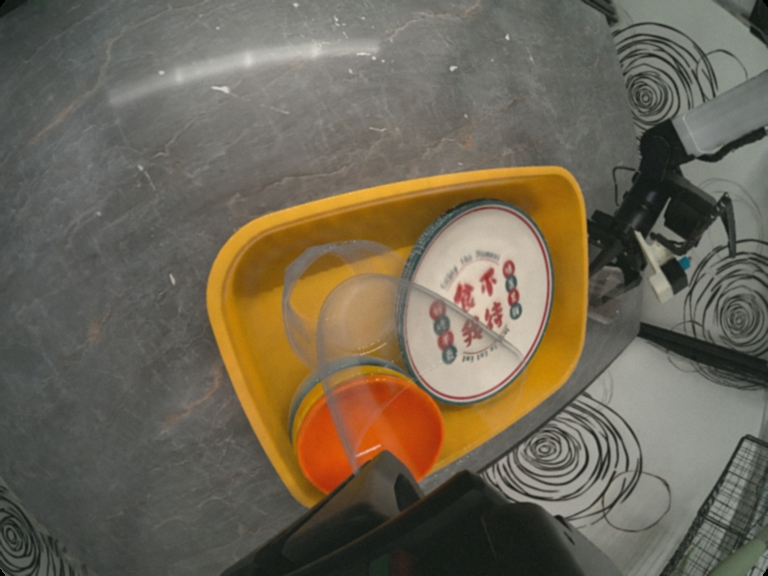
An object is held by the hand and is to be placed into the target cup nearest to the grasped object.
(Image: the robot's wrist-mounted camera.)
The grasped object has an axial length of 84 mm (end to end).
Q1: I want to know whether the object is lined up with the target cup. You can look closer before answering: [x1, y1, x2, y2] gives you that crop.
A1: [210, 150, 520, 460]
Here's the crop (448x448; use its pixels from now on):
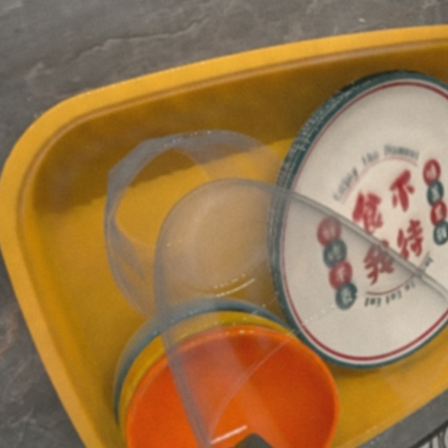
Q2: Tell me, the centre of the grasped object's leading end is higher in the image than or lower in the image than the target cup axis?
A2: higher
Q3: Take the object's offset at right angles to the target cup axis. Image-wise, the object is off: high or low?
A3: High
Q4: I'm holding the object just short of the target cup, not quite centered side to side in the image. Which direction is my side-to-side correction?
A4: Rightward.
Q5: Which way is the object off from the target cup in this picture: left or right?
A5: left
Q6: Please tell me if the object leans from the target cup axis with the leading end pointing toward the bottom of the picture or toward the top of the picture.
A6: up
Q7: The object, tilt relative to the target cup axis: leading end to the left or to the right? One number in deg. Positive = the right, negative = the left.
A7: -0.7
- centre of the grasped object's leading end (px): (218, 235)
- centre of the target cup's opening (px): (213, 238)
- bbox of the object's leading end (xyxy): [157, 177, 275, 287]
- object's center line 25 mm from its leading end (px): (246, 273)
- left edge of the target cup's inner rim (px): (112, 250)
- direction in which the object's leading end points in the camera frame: [-0.42, -0.44, 0.80]
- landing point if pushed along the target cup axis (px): (210, 230)
